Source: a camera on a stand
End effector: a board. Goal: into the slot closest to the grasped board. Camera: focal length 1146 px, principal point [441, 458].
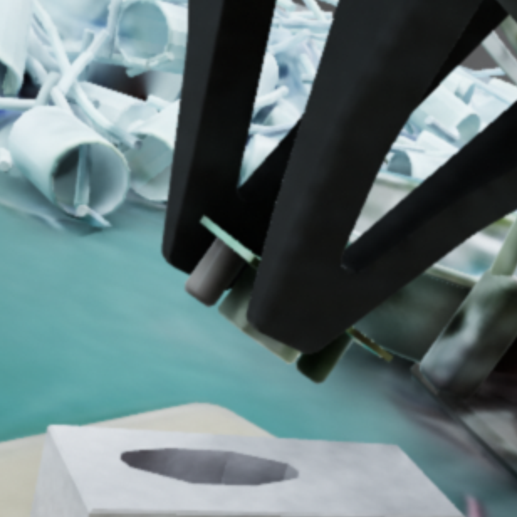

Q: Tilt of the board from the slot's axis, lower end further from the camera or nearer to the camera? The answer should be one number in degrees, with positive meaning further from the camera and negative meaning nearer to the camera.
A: -20
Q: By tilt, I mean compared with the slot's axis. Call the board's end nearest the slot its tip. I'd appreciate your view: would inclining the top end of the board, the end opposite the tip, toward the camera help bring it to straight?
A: Yes
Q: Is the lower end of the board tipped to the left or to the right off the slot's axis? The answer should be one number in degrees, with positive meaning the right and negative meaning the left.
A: -19
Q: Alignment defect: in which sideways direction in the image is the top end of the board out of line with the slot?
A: Right
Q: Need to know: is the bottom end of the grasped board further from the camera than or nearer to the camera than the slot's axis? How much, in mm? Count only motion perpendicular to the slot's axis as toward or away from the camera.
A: 6 mm further
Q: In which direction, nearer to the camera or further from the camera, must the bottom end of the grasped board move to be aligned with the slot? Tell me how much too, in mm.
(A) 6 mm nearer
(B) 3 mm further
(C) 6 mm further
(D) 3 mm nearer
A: A
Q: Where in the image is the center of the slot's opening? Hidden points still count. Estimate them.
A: [214, 466]
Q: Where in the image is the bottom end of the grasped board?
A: [253, 341]
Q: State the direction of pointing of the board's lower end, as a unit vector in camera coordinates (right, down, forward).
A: [-0.55, 0.83, -0.02]
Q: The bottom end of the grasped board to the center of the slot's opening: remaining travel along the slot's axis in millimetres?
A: 21 mm
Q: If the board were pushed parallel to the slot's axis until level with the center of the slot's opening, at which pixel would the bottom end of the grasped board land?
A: [224, 454]
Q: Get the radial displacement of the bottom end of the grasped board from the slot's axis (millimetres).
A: 6
